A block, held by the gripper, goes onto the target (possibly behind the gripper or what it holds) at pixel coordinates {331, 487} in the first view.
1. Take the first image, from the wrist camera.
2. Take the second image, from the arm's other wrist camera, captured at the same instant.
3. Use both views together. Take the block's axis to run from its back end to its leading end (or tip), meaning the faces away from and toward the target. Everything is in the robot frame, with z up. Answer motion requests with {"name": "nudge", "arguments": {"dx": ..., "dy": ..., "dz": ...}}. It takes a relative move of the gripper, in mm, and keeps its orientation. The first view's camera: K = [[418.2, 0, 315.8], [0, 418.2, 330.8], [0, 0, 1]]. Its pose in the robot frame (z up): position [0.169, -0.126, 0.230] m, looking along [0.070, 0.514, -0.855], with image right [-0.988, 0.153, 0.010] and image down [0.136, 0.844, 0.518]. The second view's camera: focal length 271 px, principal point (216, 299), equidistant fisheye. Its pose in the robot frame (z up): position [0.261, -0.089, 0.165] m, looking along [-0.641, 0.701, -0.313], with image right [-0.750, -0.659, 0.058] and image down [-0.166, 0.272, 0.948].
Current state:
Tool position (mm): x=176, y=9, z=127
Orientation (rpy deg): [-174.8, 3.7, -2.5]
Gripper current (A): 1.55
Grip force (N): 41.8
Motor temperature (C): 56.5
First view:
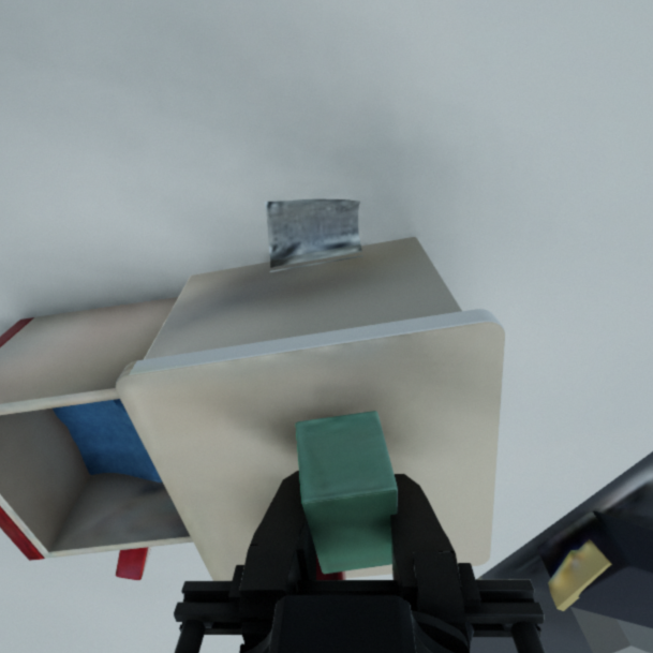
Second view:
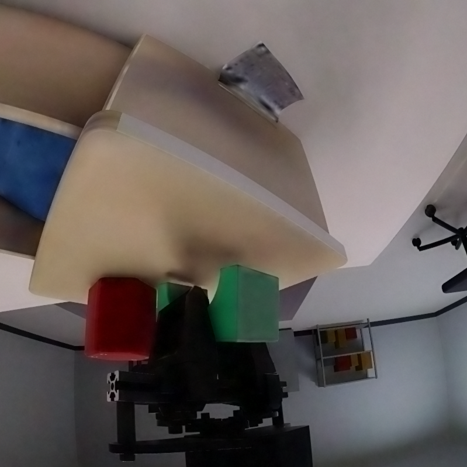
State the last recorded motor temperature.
56.5 C
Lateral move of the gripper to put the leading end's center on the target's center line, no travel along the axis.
{"name": "nudge", "arguments": {"dx": 7, "dy": 27, "dz": 0}}
